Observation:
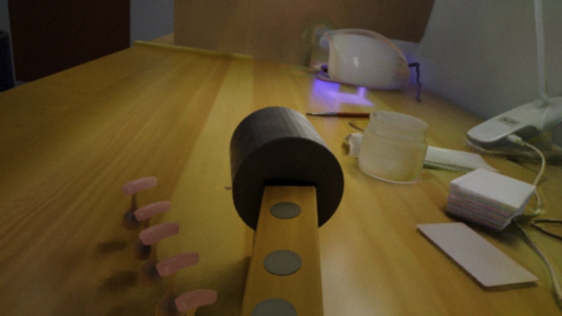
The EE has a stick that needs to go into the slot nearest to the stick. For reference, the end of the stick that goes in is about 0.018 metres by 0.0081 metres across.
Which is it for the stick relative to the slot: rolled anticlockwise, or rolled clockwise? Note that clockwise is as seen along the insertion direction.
Anticlockwise
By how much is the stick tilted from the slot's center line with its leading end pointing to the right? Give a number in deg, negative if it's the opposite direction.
+11
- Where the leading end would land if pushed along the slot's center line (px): (289, 191)
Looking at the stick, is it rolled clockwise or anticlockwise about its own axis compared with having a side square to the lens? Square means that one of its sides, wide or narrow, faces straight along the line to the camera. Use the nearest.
Anticlockwise
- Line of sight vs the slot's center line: 29 deg
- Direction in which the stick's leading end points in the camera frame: [0.05, -0.40, 0.91]
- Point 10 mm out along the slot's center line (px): (294, 204)
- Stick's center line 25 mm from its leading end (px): (287, 236)
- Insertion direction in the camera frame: [-0.15, -0.38, 0.91]
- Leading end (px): (290, 194)
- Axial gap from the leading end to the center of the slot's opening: 2.3 mm
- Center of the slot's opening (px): (289, 191)
